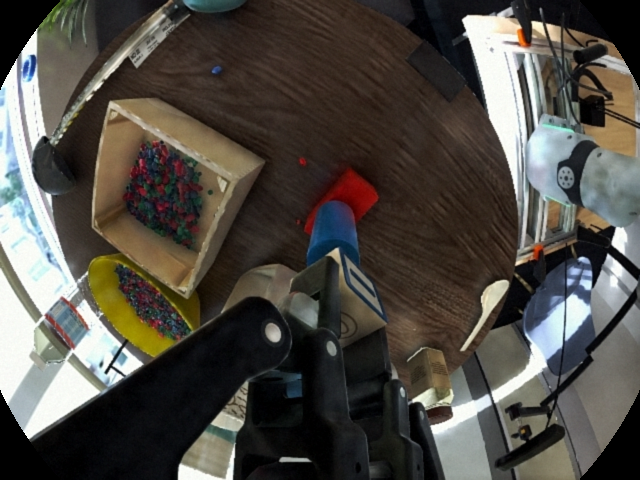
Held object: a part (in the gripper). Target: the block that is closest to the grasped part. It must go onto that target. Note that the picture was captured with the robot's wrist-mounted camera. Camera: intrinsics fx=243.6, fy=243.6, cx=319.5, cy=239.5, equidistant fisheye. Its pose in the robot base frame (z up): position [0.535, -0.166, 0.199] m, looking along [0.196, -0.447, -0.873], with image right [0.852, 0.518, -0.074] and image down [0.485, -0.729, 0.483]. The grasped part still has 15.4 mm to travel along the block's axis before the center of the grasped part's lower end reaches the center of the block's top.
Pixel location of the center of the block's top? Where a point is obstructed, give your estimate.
(333, 263)

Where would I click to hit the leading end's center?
(332, 281)

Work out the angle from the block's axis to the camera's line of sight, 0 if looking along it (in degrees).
34°

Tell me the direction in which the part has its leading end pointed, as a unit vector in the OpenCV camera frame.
[-0.02, -0.47, 0.88]

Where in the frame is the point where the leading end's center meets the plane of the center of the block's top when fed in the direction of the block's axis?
(333, 264)

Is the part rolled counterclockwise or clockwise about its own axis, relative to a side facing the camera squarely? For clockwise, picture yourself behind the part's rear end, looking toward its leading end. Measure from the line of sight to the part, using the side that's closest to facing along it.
counterclockwise

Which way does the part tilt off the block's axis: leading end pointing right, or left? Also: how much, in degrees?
left, 6°

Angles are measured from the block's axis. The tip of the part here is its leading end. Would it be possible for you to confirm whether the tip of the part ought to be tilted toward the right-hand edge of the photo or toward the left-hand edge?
It ought to be tilted toward the right-hand edge.

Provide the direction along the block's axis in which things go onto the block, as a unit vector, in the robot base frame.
[0.00, 0.00, -1.00]

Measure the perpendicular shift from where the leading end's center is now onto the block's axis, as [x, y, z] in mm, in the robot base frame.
[-0.5, 0.3, 0.0]

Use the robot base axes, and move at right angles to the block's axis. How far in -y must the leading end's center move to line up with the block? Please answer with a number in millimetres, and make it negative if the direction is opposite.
-0.3

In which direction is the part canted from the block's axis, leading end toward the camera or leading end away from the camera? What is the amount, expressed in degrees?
away, 1°

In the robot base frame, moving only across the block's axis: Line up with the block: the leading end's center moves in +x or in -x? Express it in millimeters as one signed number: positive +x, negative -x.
-0.5

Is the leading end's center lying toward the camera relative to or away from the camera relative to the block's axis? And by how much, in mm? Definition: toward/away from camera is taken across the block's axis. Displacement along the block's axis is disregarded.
away, 0.5 mm
